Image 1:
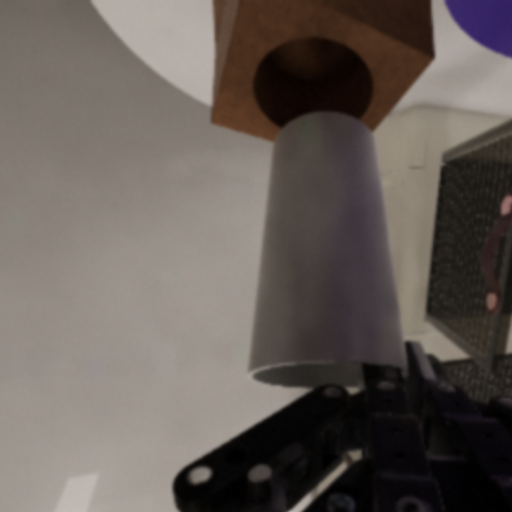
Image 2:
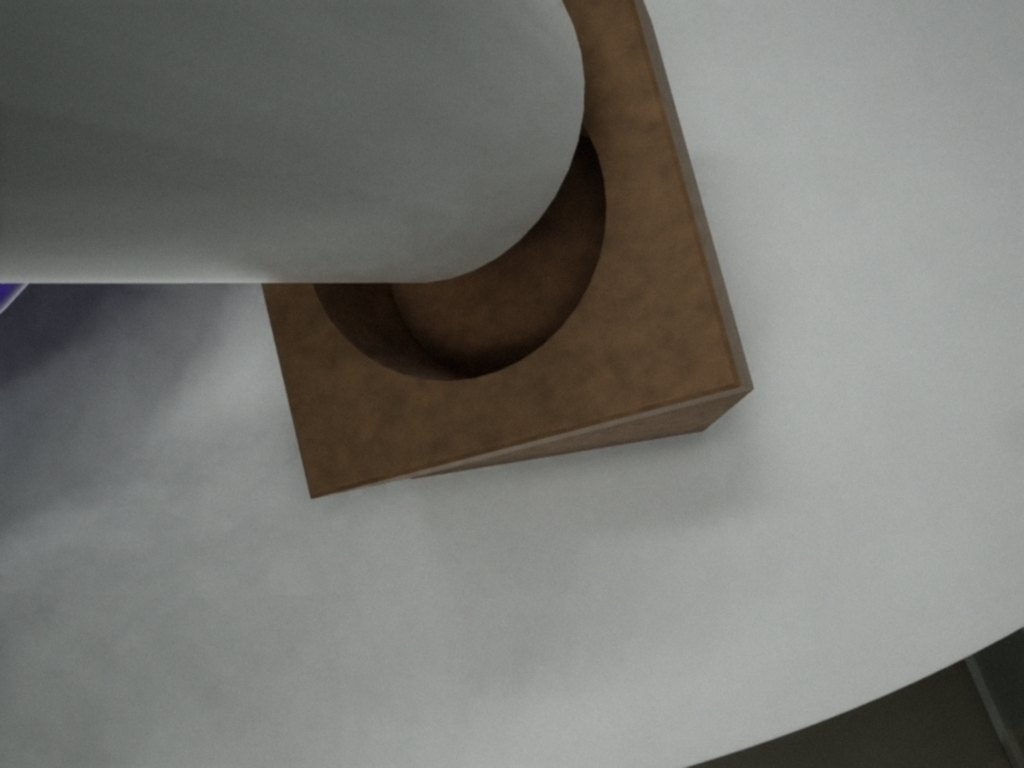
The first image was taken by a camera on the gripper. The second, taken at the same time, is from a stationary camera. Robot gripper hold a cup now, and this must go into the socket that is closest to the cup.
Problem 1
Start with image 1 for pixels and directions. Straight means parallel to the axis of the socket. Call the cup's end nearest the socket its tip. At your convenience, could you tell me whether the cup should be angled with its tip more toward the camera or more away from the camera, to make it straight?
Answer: Toward
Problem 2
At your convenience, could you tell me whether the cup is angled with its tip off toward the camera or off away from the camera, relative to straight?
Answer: Away
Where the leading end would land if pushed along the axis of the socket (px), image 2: [474, 151]
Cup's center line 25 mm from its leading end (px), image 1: [325, 197]
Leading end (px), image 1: [324, 155]
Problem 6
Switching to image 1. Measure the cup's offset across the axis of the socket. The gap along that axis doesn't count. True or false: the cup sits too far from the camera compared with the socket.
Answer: True
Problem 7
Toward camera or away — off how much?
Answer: 11.5 mm away from the camera.
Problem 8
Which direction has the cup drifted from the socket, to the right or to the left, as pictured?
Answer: It has drifted to the right.
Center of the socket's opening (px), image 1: [313, 94]
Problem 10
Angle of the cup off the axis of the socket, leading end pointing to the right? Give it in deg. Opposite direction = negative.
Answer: 0
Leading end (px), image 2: [418, 109]
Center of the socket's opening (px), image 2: [446, 219]
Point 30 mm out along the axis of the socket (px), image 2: [370, 180]
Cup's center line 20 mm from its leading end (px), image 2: [345, 72]
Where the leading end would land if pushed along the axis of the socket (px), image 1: [324, 112]
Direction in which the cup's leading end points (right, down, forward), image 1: [-0.01, -0.96, 0.29]
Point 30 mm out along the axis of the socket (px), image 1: [313, 149]
